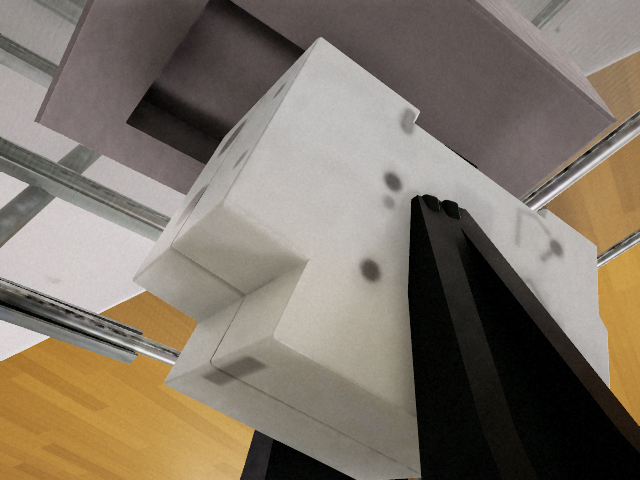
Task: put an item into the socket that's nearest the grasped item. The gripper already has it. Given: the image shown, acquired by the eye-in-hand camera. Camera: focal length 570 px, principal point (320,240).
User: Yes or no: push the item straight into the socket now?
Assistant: No. Swing the item's back end 17° to the right and 7° toward the viewer, pivoting on its leading end. Shift the item 20.4 mm to the left and 4.2 mm away from the viewer. Then slide it straight in.

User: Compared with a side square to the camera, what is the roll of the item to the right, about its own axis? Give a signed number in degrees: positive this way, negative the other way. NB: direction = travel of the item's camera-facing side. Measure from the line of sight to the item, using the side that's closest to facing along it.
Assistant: 32

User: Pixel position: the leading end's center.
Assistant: (409,188)

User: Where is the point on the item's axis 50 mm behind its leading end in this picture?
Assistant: (354,435)

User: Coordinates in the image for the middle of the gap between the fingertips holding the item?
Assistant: (381,247)

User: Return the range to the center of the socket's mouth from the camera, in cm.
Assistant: 13.6 cm

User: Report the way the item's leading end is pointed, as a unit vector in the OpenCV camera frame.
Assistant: [0.25, -0.78, 0.57]

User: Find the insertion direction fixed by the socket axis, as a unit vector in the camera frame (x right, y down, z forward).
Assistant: [-0.02, -0.70, 0.72]

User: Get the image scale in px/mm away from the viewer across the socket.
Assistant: 3.5

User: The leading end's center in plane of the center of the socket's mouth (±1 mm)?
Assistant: no

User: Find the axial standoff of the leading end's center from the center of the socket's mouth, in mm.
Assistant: 24.6 mm

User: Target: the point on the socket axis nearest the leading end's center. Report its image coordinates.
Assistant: (310,215)

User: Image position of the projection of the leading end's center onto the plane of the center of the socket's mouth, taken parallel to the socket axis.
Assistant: (394,120)

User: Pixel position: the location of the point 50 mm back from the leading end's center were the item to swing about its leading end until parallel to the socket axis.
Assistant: (458,423)

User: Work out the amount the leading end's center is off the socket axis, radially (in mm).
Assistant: 20.8 mm
